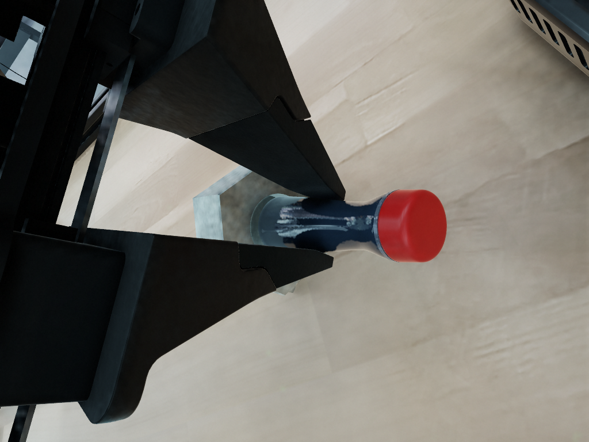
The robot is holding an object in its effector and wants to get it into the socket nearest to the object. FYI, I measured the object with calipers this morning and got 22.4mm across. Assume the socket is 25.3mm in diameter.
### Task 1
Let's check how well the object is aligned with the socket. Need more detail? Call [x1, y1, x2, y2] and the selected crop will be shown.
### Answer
[210, 90, 470, 350]
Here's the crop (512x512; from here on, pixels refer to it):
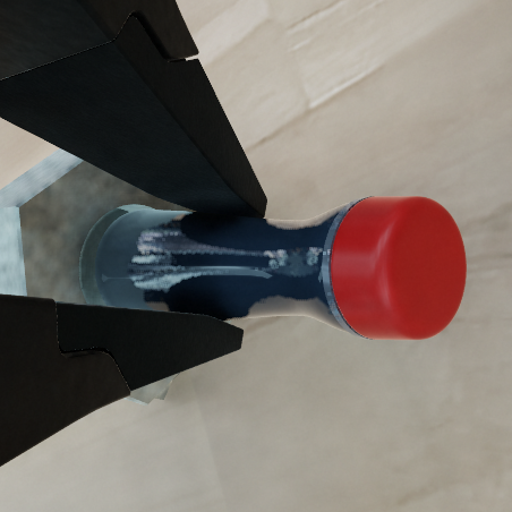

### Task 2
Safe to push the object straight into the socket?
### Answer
Yes. It's lined up and straight, so push it straight in.
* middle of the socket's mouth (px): (136, 268)
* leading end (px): (143, 267)
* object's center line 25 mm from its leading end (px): (227, 267)
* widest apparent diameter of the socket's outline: 129 px
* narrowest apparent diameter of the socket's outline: 109 px
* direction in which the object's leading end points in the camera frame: [-0.58, 0.01, 0.81]
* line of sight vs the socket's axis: 31.9 deg
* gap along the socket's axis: 3 mm
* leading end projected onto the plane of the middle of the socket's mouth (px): (136, 267)
